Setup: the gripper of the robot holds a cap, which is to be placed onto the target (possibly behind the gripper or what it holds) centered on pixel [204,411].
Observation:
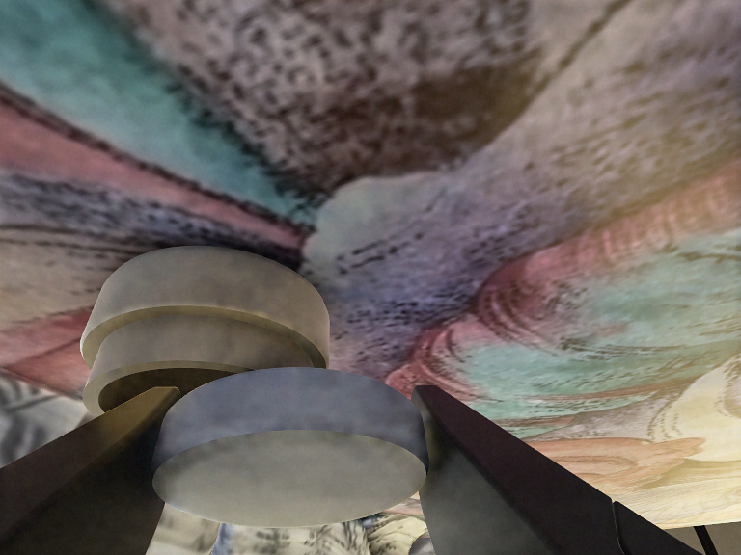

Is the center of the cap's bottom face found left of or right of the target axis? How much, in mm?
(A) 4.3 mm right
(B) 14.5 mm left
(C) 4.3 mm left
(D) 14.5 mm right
D

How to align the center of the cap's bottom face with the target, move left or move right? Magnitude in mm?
left, 14.5 mm

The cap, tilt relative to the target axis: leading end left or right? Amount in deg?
0 deg

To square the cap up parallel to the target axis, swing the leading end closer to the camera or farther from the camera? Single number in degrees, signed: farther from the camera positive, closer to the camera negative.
-6

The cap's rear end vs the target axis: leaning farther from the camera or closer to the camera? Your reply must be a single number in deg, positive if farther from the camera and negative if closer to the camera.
-6

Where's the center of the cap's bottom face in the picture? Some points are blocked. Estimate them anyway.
[297, 434]

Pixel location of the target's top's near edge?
[199, 360]

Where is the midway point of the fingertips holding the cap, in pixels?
[309, 401]

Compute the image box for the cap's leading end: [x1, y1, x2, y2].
[162, 365, 421, 479]

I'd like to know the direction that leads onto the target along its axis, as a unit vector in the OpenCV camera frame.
[-0.06, -0.78, 0.62]

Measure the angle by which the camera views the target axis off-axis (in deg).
69 deg

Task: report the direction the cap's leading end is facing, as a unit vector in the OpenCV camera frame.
[-0.07, -0.72, 0.69]

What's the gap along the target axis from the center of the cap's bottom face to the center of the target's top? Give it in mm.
3.6 mm

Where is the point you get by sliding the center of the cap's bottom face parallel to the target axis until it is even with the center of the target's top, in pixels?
[298, 411]
